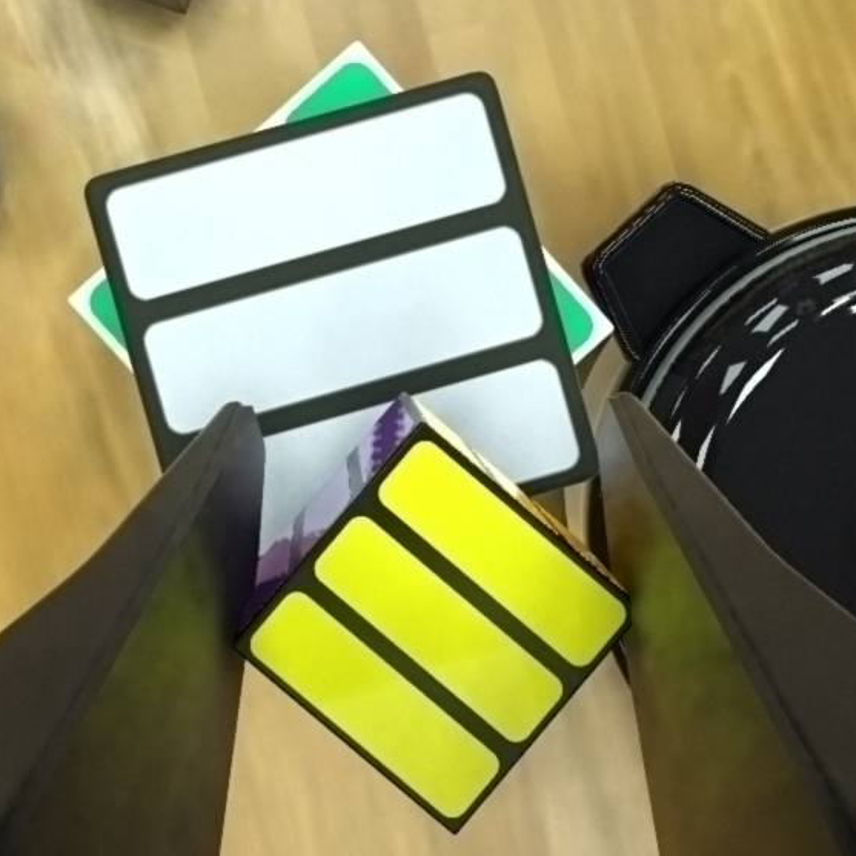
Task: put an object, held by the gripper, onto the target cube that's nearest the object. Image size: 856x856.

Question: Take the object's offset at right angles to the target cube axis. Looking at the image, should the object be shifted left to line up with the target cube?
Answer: Yes
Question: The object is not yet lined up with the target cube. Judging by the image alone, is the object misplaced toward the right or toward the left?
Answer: Toward the right
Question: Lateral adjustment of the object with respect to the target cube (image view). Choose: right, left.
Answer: Left
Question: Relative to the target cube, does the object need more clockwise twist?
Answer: Yes.
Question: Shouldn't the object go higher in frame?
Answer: Yes
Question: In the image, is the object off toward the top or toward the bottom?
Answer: Bottom
